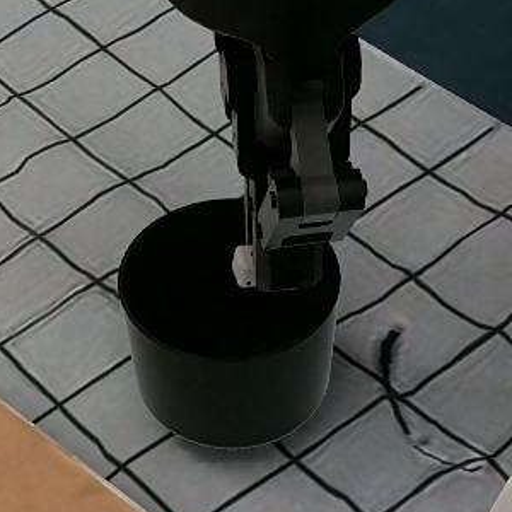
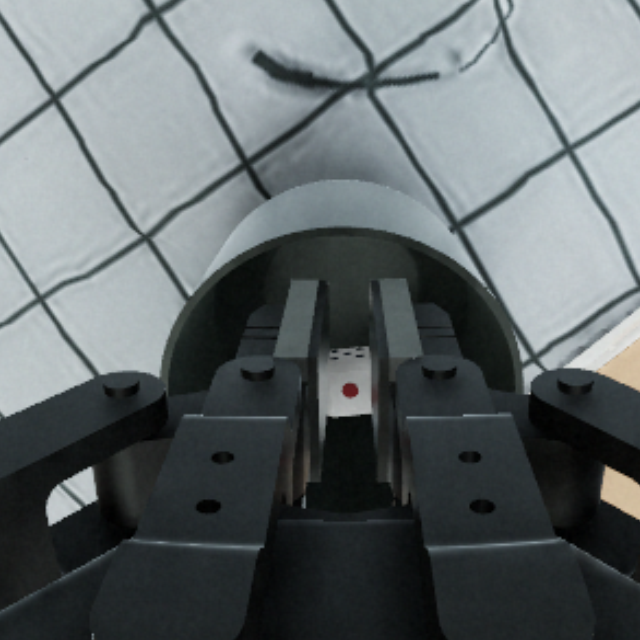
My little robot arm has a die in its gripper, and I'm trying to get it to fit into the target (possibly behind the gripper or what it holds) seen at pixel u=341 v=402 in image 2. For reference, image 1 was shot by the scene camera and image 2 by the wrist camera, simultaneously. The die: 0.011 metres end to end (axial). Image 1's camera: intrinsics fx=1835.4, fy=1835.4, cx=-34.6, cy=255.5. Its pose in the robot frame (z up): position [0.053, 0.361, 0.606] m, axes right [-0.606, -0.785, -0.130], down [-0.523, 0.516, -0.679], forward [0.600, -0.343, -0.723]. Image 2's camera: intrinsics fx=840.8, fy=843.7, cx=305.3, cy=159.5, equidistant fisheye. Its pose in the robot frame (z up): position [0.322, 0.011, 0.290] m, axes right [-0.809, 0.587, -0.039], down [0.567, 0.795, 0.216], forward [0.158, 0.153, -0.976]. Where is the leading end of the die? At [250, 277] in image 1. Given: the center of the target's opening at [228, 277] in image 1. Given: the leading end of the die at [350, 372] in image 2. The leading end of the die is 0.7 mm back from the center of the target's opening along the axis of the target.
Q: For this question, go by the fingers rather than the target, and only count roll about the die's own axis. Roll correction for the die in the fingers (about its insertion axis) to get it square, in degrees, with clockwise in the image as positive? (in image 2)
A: 6.1°
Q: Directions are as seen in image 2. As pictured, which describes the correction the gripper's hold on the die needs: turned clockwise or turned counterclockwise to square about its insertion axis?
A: It needs to be turned clockwise.
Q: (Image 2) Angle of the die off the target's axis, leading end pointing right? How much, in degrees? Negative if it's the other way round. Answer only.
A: 1.0
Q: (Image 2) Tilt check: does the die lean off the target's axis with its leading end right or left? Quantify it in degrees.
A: 1.0° right
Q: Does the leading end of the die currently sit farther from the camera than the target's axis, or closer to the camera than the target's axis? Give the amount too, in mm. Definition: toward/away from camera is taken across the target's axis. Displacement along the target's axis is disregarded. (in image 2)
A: 7 mm closer
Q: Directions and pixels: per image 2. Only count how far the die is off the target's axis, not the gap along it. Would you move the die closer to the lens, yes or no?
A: No
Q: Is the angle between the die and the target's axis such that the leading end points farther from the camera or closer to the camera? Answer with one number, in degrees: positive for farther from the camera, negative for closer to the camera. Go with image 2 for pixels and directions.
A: 9.4
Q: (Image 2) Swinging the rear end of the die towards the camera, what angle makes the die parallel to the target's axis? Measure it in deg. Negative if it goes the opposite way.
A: -9.4
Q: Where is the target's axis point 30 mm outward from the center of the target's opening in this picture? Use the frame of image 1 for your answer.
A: [225, 216]
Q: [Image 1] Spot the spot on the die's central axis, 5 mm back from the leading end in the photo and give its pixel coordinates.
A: [252, 266]
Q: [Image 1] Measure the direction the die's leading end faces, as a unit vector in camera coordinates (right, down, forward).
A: [-0.03, 0.70, 0.71]
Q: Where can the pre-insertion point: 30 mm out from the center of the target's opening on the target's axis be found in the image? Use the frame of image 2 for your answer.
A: [341, 485]
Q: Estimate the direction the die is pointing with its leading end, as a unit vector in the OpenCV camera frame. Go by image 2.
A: [0.06, -0.05, 1.00]
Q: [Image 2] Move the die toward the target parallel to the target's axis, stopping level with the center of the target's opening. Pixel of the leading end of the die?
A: [350, 370]
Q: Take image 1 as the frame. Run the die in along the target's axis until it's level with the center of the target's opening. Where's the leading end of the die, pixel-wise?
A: [250, 278]
